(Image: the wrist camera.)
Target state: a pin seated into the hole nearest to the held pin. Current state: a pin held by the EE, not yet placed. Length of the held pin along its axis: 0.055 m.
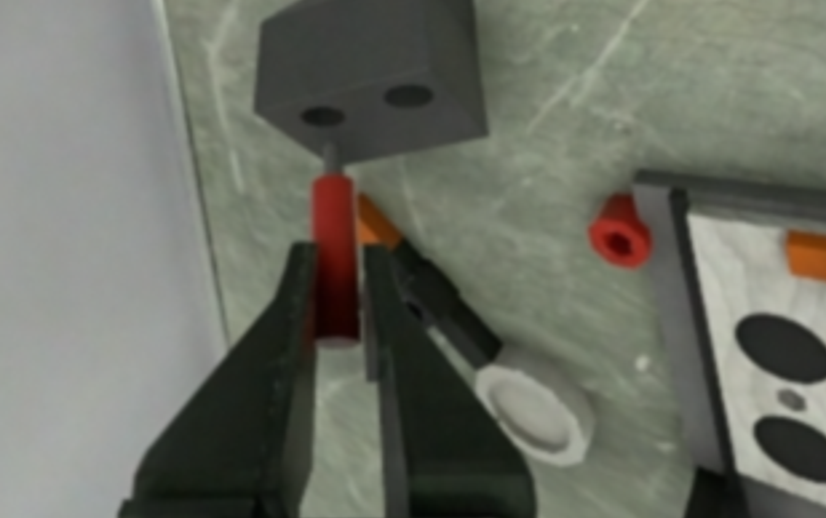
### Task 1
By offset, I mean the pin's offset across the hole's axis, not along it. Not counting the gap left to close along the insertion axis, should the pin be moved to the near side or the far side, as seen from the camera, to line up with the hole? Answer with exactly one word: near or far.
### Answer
far
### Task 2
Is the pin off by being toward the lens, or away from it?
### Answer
Toward the lens, 4.4 mm.
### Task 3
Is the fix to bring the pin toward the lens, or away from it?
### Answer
Away from the lens, 4.4 mm.
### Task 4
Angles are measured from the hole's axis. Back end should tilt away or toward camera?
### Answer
away
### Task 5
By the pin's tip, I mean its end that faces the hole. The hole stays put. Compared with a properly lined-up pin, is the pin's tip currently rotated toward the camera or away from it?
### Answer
The tip is rotated 4° away from the camera.
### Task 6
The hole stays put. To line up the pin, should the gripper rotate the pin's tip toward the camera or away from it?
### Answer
Rotate the tip 4° toward the camera.
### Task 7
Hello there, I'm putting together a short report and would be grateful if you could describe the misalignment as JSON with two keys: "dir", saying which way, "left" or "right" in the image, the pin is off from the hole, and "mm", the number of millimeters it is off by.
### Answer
{"dir": "right", "mm": 3.3}
